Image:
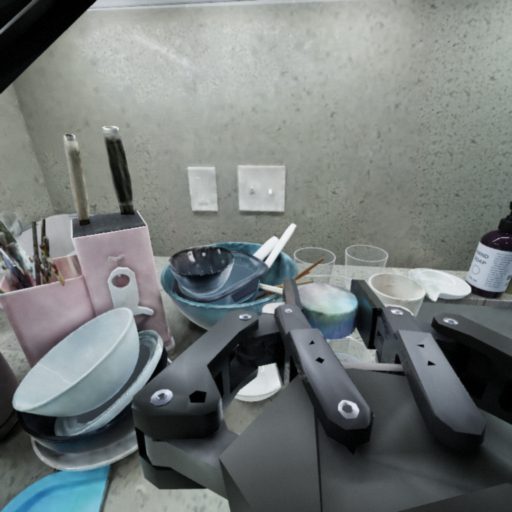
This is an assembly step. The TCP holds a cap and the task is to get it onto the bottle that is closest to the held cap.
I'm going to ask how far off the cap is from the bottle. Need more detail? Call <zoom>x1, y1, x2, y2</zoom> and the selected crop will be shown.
<zoom>240, 230, 420, 410</zoom>
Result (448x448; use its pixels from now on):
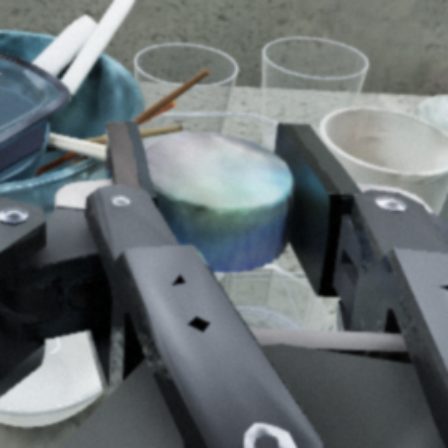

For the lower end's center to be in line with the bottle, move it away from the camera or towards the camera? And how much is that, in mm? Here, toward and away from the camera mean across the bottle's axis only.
2.2 mm towards

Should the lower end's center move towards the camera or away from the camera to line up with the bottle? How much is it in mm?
2.2 mm towards

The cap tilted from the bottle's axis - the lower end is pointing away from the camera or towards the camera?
Towards

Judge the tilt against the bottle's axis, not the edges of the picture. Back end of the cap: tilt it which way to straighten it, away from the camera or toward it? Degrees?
Toward the camera, 3°

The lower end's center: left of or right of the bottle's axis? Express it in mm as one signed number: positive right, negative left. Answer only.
-14.5

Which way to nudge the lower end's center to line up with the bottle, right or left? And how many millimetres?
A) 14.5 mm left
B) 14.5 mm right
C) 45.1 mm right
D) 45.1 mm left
B
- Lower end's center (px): (209, 225)
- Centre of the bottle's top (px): (266, 304)
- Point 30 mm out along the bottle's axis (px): (285, 196)
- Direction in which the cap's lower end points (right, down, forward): [0.00, 0.92, 0.38]
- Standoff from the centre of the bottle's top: 17.1 mm
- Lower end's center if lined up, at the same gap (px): (276, 245)
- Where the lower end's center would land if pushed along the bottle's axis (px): (202, 283)
